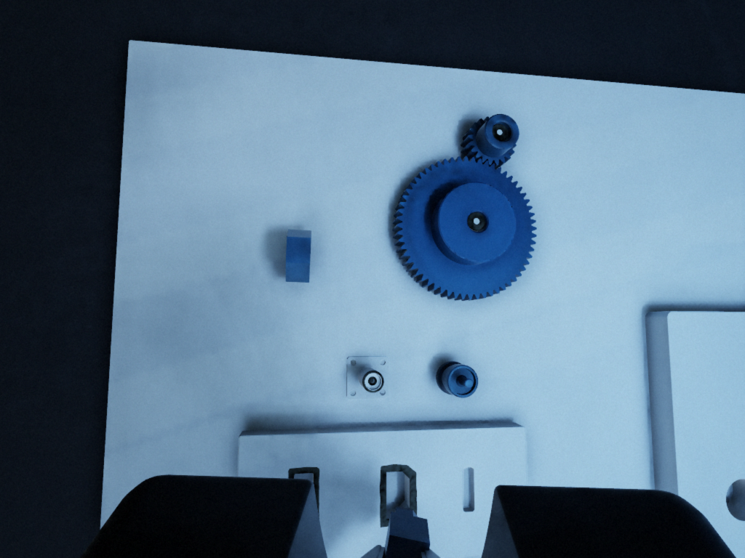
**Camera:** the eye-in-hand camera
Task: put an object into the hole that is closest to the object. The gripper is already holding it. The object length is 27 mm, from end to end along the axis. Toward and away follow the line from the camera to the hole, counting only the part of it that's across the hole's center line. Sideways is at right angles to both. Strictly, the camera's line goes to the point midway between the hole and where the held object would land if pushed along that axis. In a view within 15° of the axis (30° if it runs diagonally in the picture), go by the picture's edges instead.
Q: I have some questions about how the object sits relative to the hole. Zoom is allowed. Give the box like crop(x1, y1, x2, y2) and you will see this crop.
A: crop(340, 408, 490, 558)
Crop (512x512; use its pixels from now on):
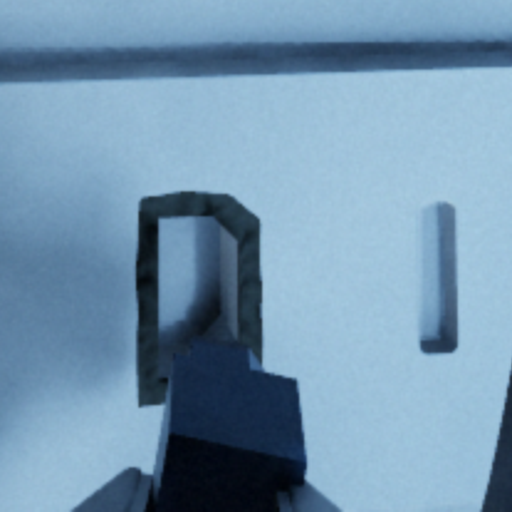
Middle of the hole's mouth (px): [199, 297]
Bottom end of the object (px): [216, 425]
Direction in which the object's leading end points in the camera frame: [0.07, 0.07, 1.00]
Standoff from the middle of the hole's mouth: 0.022 m
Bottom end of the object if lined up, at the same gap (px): [244, 376]
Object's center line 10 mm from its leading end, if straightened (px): [238, 471]
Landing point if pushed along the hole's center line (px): [175, 340]
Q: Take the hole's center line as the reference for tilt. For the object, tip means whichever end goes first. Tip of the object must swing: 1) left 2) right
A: 1
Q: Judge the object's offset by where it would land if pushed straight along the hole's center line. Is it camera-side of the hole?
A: No.
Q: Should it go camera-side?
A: Yes.
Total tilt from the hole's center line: 12 degrees
